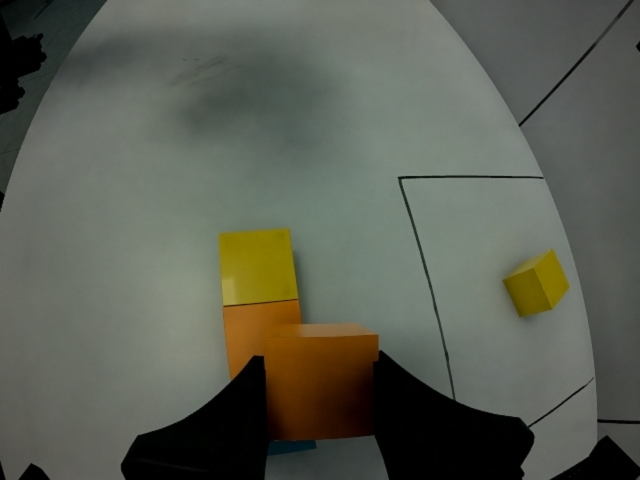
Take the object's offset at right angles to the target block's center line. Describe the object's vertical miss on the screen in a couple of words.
Too far down
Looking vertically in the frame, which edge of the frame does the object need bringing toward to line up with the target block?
The top edge
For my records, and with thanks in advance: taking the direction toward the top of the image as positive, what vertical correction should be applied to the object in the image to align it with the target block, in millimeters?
+10.5 mm
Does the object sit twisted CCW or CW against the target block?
It sits twisted 7° CW.
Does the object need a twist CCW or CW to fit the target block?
It needs a 7° twist CCW.
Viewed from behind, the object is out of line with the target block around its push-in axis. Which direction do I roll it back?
Counterclockwise
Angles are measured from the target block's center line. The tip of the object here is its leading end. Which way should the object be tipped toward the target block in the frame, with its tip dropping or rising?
dropping
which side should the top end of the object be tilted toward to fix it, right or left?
right
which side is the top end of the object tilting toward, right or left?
left
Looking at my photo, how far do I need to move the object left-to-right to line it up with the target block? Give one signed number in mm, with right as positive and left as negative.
-23.5 mm
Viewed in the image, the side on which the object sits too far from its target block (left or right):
Right
